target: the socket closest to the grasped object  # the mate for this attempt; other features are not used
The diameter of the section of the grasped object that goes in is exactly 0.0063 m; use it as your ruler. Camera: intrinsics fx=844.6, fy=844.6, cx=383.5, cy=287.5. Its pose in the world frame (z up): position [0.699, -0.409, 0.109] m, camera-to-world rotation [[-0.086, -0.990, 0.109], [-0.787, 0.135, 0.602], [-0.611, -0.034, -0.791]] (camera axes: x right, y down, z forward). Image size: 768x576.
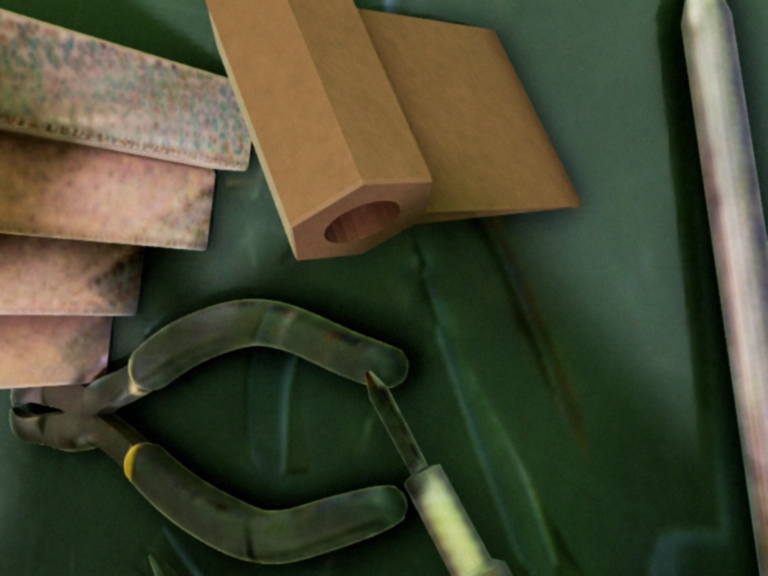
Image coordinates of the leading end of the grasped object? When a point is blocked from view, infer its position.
(367, 372)
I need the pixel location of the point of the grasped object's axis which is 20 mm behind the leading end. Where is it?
(460, 546)
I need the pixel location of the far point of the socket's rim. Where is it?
(367, 237)
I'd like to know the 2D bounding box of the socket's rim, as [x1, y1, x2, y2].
[324, 200, 400, 243]
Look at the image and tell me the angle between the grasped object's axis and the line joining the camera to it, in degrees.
76.8°
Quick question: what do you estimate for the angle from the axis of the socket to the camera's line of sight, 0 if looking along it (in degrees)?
67.2°
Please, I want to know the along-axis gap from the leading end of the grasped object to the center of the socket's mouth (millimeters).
16 mm
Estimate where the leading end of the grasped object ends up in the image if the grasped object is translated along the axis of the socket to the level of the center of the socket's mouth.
(318, 242)
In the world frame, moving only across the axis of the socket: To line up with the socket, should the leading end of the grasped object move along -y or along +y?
-y
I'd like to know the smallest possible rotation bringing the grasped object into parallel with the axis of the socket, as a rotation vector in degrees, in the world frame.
[-1, 4, -6]
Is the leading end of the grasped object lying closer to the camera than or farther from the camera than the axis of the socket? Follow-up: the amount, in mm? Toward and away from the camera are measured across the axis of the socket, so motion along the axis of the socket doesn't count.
Farther, 1 mm
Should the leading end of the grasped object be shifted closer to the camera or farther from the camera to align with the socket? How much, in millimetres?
Closer, 1 mm
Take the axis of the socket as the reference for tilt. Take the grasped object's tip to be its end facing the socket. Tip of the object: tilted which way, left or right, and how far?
6.9° to the left
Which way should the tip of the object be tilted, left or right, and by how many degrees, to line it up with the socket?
Right, 6.9 degrees
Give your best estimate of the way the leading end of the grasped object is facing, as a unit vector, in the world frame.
[0.90, 0.44, 0.07]
